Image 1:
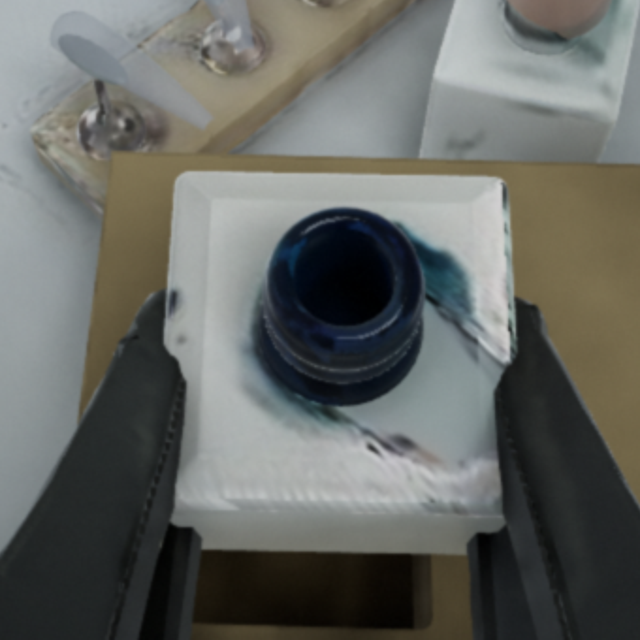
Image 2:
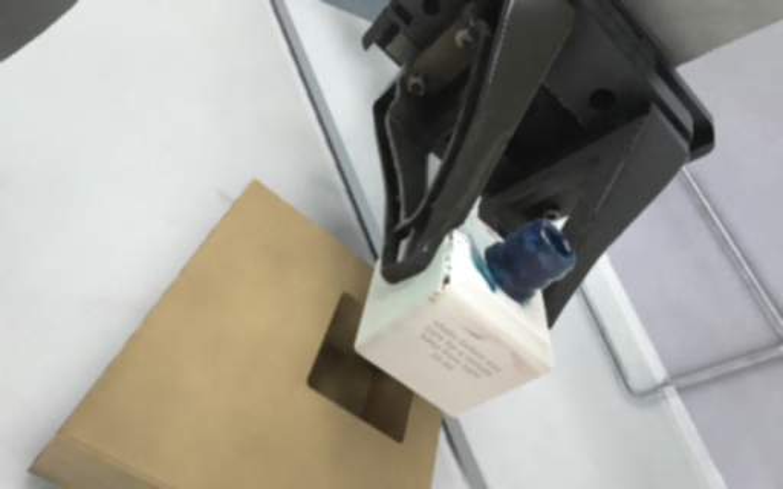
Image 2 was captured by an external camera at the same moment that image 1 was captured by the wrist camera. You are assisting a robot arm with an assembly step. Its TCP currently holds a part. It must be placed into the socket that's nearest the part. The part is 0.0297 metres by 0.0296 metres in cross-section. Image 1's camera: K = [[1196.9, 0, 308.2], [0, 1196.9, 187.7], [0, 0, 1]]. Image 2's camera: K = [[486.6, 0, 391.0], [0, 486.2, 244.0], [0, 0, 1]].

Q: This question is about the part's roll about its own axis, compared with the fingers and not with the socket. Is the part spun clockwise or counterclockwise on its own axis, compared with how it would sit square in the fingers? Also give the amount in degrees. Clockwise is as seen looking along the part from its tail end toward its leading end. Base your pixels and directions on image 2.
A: 0°
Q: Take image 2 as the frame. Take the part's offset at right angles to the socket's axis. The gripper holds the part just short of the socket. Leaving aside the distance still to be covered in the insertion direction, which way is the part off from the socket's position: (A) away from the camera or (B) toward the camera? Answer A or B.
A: B
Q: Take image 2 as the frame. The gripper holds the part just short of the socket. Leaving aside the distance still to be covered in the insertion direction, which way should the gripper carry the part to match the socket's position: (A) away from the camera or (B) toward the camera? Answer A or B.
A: A
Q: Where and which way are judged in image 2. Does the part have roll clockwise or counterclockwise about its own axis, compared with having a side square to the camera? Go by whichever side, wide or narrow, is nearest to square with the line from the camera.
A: counterclockwise
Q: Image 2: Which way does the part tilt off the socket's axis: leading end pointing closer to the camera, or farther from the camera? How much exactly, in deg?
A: closer, 5°
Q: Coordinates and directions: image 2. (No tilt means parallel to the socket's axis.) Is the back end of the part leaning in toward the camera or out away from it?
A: away
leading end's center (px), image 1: (334, 406)
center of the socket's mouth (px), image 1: (298, 490)
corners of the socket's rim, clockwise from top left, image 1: (178, 364), (426, 371), (433, 630), (157, 622)
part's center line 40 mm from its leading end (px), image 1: (344, 279)
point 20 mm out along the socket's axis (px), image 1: (299, 436)
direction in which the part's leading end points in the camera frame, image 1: [0.00, 0.40, 0.91]
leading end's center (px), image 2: (412, 336)
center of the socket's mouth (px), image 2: (371, 363)
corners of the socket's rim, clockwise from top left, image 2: (343, 290), (423, 347), (402, 445), (304, 384)
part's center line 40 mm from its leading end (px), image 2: (552, 244)
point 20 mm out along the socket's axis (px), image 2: (420, 337)
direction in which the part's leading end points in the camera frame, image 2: [-0.65, 0.54, 0.53]
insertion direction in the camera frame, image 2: [-0.63, 0.47, 0.62]
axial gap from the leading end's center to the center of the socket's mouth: 21.6 mm
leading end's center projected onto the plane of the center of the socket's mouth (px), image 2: (358, 365)
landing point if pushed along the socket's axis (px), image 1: (329, 468)
